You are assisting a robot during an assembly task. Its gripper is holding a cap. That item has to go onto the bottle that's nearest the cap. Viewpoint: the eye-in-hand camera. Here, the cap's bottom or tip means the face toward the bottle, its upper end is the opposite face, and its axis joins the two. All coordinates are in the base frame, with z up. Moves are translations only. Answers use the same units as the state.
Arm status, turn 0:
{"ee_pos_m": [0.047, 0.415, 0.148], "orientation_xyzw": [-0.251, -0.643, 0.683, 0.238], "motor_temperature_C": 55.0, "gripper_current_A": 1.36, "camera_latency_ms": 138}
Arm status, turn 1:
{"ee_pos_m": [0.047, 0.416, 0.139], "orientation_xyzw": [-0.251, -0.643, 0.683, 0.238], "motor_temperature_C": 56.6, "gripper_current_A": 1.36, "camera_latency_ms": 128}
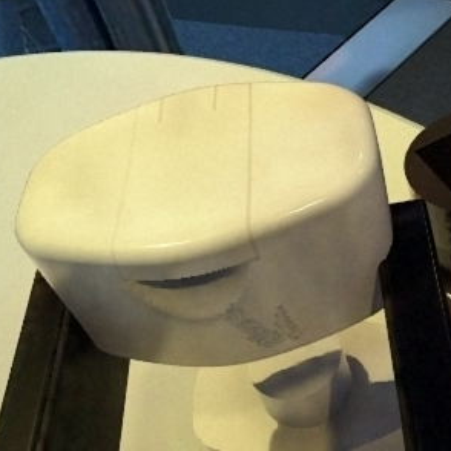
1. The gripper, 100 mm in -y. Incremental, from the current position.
[0.000, -0.100, 0.000]

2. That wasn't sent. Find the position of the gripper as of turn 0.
[0.047, 0.415, 0.148]
